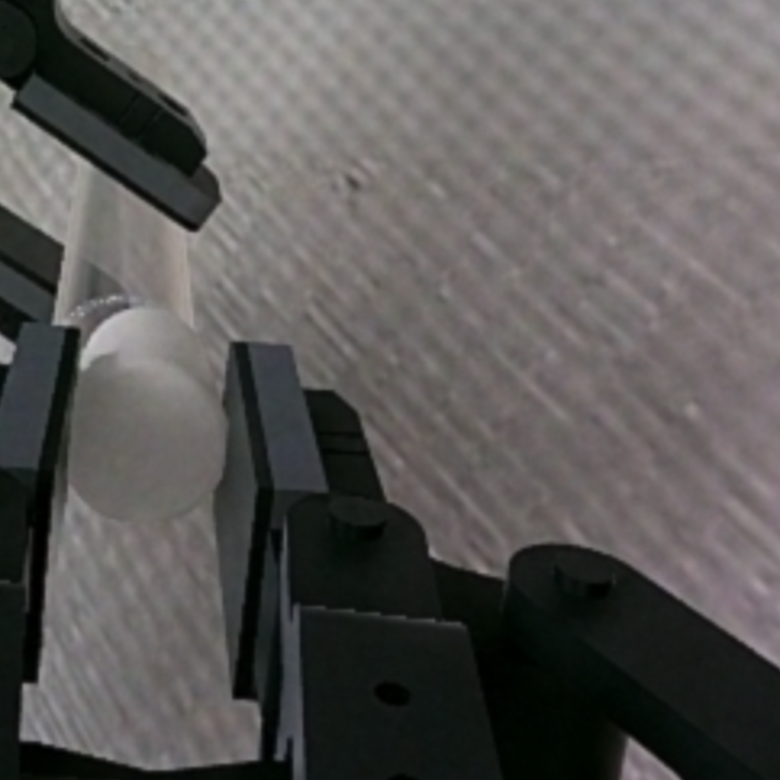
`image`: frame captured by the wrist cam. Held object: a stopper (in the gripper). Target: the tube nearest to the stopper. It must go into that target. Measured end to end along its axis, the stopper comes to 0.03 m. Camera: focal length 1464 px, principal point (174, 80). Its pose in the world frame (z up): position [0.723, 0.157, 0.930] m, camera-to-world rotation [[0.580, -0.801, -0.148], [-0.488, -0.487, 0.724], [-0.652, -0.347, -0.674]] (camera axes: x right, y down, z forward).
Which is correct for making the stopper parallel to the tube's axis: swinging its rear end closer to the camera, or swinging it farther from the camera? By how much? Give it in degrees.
Farther, 5°
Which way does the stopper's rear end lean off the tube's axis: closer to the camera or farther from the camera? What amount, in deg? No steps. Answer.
Closer, 5°
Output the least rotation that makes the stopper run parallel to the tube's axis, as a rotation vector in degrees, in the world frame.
[3, -3, -4]
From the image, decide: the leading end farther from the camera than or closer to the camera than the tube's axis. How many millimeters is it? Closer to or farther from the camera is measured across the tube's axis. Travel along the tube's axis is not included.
Closer, 0.9 mm
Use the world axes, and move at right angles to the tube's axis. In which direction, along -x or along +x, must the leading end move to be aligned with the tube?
-x
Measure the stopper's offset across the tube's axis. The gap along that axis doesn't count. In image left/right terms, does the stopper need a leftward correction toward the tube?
Yes
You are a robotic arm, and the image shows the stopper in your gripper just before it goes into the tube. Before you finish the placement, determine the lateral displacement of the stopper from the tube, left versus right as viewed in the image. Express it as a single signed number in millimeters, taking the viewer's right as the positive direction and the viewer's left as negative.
+2.9 mm
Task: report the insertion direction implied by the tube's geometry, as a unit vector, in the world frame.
[0.00, 0.82, -0.58]
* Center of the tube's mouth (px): (122, 368)
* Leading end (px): (144, 365)
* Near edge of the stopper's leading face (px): (145, 304)
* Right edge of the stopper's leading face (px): (206, 366)
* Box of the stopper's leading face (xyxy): [82, 305, 206, 426]
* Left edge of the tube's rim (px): (54, 367)
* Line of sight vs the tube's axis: 22°
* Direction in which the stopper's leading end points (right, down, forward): [-0.02, -0.10, 0.99]
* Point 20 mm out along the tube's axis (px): (119, 433)
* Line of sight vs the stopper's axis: 17°
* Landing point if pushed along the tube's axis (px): (144, 362)
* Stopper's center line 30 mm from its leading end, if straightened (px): (144, 470)
